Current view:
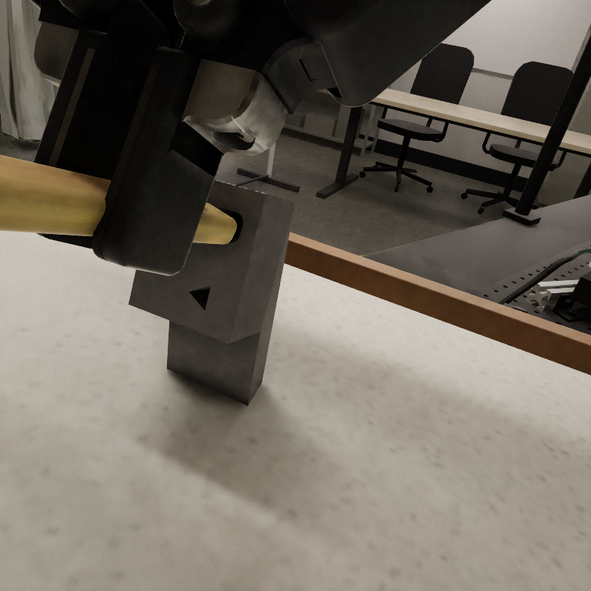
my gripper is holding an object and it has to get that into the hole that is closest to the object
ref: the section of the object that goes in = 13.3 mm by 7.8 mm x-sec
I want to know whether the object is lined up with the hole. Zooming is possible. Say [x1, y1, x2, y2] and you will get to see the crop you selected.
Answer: [190, 180, 290, 280]
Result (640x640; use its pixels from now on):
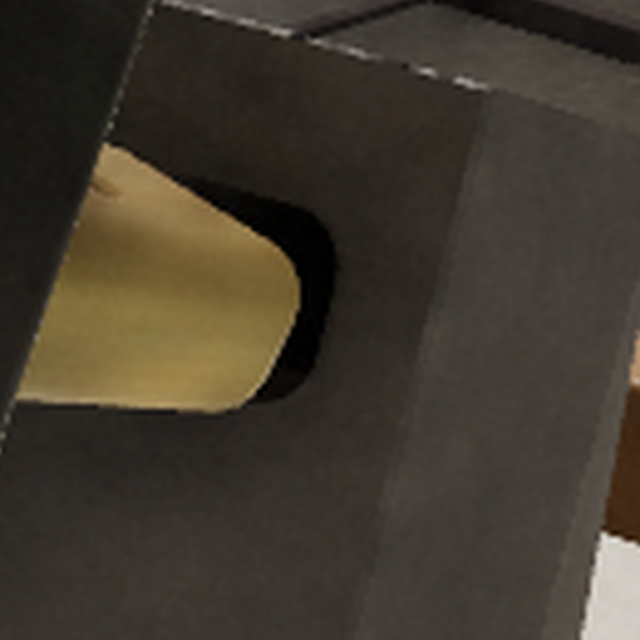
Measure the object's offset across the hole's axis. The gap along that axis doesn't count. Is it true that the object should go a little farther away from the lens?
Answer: Yes
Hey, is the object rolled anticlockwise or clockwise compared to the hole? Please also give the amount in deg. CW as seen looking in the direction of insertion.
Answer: clockwise, 14°
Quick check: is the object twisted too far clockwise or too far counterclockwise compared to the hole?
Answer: clockwise
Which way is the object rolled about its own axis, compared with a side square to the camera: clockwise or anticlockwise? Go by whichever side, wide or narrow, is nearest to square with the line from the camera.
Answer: clockwise
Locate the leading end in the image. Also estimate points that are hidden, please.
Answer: (184, 281)
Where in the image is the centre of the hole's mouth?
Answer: (186, 277)
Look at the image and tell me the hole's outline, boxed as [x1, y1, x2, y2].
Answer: [39, 156, 337, 400]
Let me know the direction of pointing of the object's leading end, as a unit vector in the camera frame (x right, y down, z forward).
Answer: [0.32, -0.07, 0.94]
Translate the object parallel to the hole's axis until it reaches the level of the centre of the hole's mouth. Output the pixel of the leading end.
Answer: (234, 288)
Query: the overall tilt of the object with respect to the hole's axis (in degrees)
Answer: 0°
